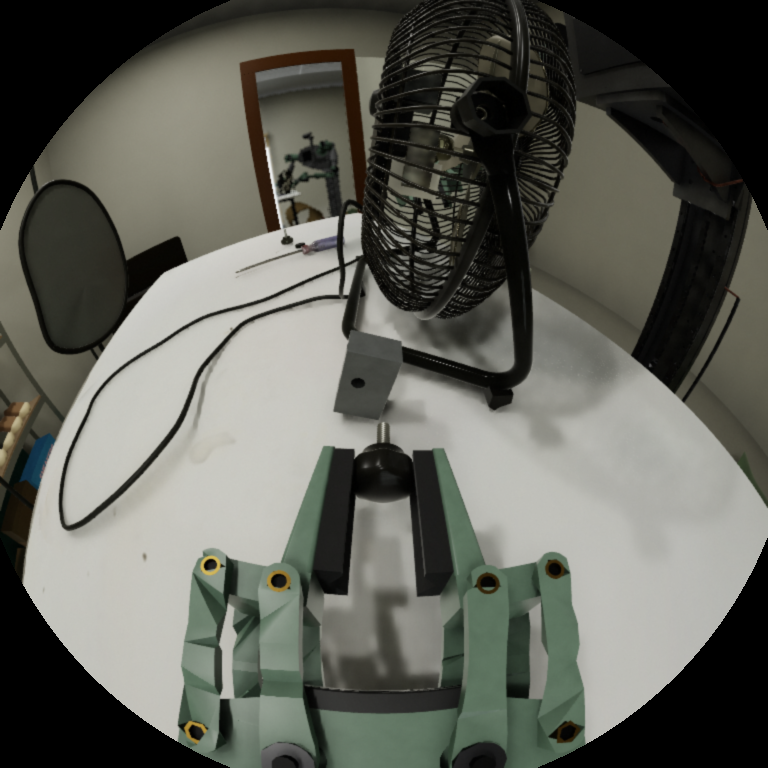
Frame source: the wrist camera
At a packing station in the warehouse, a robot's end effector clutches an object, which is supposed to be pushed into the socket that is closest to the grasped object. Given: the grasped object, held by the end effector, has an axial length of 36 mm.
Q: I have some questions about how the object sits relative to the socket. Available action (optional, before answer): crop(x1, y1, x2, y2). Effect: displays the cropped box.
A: crop(270, 310, 460, 500)
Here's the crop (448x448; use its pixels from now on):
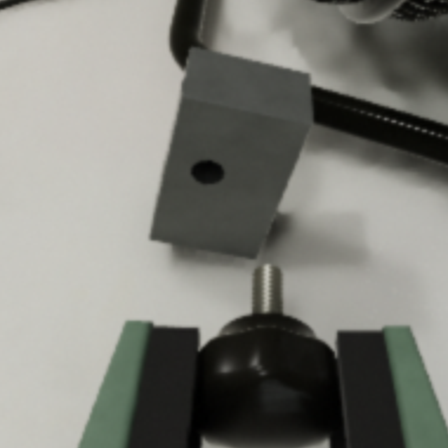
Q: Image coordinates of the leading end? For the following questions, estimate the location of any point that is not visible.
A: [267, 275]
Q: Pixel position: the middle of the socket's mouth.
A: [207, 172]
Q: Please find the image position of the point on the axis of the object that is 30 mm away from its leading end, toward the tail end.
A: [265, 406]
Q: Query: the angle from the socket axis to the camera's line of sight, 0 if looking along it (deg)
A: 44 degrees
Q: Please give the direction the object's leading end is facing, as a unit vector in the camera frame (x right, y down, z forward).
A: [0.01, -0.61, 0.79]
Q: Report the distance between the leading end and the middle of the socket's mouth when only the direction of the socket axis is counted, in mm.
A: 31 mm
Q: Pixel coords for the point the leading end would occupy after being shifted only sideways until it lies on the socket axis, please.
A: [196, 281]
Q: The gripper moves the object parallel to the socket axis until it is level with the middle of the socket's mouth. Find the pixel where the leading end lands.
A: [269, 165]
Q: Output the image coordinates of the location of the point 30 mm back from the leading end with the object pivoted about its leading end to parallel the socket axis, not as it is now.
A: [265, 415]
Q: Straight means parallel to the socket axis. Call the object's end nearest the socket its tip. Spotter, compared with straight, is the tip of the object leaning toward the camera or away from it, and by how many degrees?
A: Away from the camera, 6°
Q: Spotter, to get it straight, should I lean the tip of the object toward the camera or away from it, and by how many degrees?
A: Toward the camera, 6°
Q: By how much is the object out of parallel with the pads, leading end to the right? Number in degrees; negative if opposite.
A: 0
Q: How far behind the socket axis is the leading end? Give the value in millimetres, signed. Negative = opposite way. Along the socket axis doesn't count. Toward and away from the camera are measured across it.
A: -3
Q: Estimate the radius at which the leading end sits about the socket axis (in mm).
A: 14 mm
